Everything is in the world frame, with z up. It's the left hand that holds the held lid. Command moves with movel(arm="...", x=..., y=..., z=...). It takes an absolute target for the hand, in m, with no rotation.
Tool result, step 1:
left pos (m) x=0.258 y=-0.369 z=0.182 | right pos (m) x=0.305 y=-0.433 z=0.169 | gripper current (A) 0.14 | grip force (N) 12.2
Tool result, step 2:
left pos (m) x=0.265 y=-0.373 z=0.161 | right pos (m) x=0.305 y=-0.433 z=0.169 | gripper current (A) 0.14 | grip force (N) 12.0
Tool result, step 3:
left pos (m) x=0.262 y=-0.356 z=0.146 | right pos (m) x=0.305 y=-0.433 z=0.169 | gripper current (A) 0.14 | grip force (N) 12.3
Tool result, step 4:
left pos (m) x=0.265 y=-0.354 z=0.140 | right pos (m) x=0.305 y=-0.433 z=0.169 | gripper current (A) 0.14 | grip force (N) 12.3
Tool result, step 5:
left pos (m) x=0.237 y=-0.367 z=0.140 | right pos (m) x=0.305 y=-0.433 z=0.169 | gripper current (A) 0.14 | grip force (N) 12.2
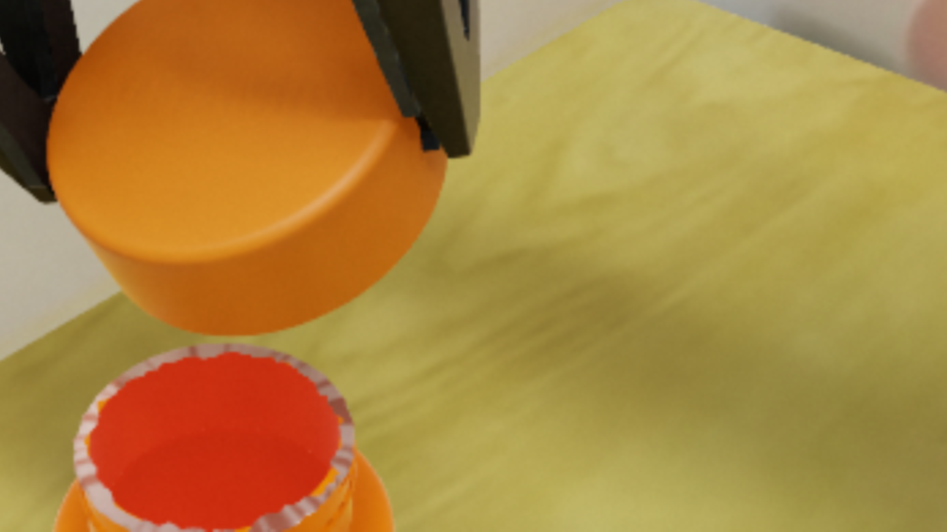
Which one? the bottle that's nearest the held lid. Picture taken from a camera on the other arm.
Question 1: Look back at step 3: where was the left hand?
x=0.262 y=-0.356 z=0.146
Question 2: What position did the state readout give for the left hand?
x=0.237 y=-0.367 z=0.140
